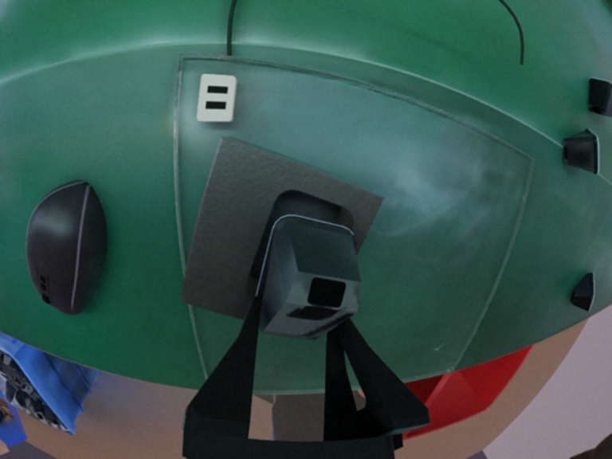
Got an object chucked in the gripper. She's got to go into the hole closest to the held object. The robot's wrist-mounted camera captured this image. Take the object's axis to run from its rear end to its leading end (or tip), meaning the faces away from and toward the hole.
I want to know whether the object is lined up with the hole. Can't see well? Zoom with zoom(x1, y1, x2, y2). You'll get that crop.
zoom(180, 130, 400, 350)
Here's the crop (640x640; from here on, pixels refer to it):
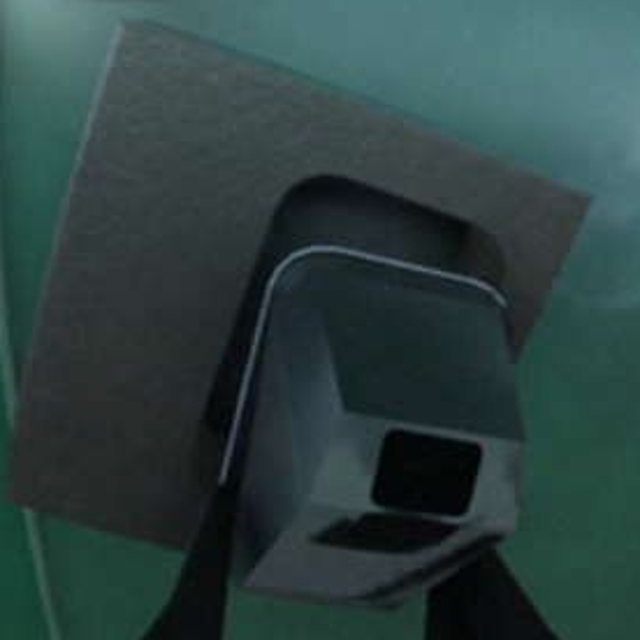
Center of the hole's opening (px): (341, 373)
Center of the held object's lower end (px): (351, 430)
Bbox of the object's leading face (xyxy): [205, 233, 519, 577]
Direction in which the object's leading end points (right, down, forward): [-0.12, -0.37, 0.92]
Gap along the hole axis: 3.8 mm
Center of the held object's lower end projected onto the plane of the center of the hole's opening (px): (349, 420)

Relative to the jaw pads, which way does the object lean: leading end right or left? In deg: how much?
0°

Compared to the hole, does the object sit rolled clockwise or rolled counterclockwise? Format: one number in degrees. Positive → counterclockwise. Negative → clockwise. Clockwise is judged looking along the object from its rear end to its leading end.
6

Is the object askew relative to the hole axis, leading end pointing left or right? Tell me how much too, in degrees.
Right, 1°

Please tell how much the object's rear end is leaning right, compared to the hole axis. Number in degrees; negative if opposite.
-1

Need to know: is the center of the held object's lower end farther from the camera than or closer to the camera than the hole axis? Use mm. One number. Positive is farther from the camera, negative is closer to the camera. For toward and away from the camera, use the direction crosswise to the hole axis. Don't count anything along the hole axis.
10.5

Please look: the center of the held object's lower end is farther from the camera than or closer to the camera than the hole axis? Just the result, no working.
Farther

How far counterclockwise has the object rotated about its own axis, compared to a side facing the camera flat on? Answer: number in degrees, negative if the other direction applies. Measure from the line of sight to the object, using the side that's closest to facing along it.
-25
